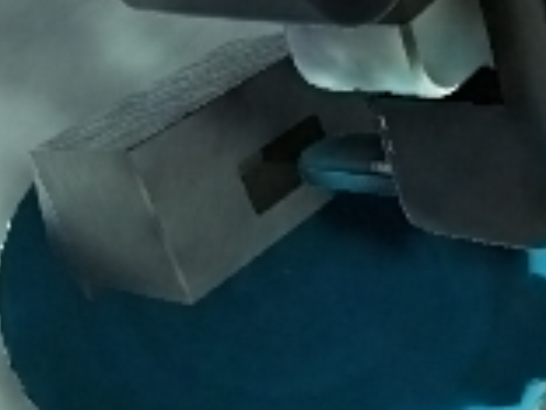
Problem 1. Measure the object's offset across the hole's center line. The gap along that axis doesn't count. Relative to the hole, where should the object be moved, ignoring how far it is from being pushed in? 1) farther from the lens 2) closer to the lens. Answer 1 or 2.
2
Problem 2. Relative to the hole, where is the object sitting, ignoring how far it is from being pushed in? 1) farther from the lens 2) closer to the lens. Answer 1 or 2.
1
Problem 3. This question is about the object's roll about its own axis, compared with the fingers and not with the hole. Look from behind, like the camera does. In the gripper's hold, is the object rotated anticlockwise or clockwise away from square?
It's rotated clockwise by 7 degrees.
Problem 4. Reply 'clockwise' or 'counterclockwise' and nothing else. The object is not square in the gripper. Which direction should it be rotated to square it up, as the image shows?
counterclockwise
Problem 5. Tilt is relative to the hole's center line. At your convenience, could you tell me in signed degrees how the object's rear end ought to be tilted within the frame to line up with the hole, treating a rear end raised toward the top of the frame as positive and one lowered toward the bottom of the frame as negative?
+4°
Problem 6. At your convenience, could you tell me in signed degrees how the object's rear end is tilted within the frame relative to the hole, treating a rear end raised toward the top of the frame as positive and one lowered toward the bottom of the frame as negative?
-4°
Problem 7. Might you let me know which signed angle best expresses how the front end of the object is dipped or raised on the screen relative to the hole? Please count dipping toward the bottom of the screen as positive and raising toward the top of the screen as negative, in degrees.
-4°
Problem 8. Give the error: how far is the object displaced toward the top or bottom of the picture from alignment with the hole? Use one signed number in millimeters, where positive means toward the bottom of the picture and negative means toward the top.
-1.1 mm
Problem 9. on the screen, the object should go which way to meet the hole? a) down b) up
a
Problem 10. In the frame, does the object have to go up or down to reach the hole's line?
It has to go down in the frame.
